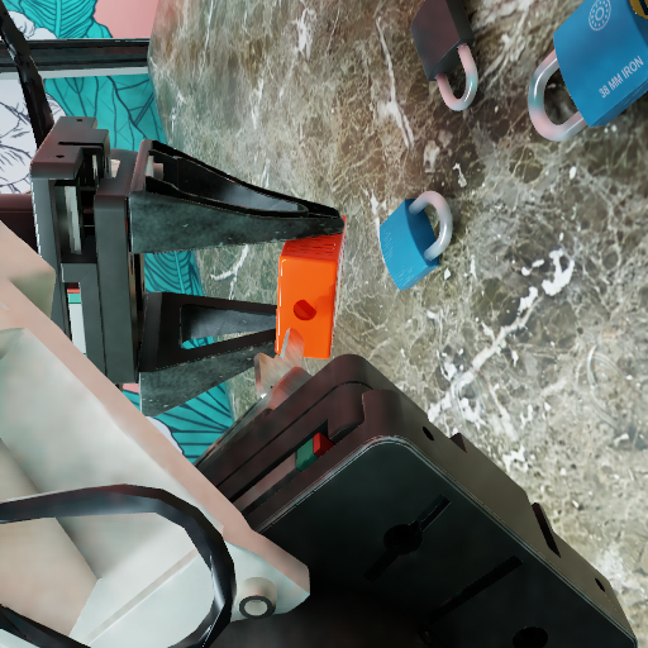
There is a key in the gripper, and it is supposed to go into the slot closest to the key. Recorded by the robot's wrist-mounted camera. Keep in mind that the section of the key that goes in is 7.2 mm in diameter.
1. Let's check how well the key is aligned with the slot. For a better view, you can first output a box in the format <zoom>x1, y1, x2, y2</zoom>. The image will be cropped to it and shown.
<zoom>240, 250, 380, 390</zoom>
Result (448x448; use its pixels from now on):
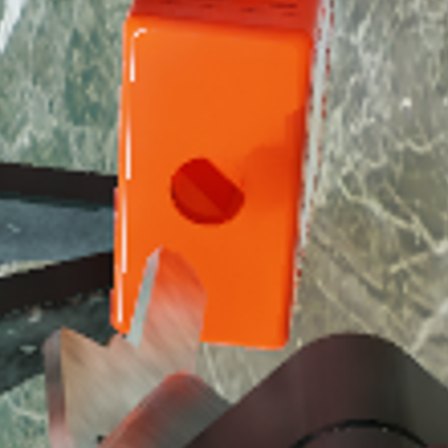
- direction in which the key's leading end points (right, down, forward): [0.05, -0.36, 0.93]
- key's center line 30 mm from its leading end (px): (153, 386)
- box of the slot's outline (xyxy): [169, 157, 245, 225]
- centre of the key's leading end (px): (179, 266)
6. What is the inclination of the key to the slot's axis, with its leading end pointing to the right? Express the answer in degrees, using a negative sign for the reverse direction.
-1.0
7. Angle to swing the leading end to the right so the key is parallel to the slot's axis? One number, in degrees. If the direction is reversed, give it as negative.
1.0
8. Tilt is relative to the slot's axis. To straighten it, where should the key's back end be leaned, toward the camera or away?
It should be leaned away from the camera.
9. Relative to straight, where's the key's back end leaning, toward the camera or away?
It's leaning toward the camera.
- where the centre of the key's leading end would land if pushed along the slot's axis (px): (193, 215)
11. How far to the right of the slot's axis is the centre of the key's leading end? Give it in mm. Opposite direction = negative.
-0.8
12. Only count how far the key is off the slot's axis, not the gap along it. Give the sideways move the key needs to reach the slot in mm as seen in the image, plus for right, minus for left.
+0.8 mm
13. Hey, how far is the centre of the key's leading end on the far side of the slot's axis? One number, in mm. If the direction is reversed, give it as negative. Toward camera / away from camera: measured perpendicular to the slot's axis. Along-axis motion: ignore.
3.3
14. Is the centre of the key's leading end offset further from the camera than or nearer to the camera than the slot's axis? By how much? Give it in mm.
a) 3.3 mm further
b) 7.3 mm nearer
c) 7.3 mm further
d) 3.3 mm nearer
a
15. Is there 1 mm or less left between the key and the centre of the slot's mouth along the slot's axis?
no
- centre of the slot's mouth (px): (207, 191)
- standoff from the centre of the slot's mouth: 11.5 mm
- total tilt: 7.7 degrees
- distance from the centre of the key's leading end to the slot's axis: 3.4 mm
